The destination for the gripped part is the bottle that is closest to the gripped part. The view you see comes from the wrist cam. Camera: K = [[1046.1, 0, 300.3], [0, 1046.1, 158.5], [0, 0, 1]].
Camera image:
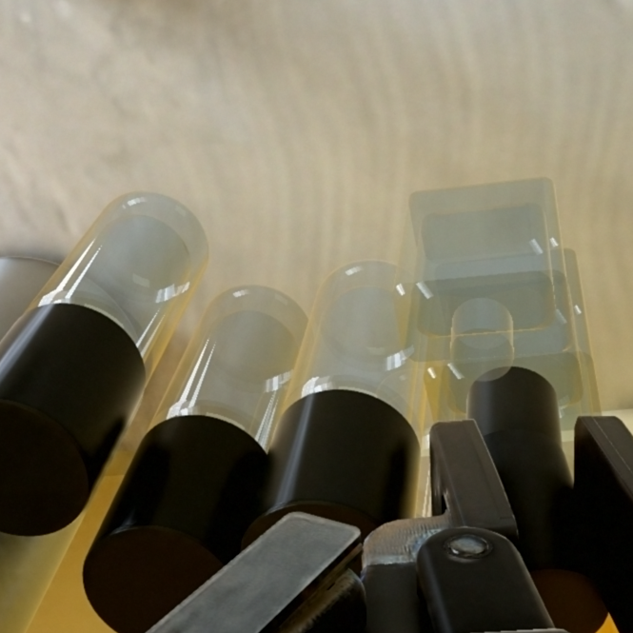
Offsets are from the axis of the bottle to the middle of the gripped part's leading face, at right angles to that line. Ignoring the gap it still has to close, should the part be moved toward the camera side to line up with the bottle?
Yes

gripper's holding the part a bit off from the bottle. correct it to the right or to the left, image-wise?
to the left

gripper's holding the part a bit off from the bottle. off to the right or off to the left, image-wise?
to the right

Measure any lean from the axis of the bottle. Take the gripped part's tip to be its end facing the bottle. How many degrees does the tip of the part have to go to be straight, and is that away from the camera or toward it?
6.6°, away from the camera

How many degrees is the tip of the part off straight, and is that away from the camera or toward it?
6.6°, toward the camera

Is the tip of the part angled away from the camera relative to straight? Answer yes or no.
no

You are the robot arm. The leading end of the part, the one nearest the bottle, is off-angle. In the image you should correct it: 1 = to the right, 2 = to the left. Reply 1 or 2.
1
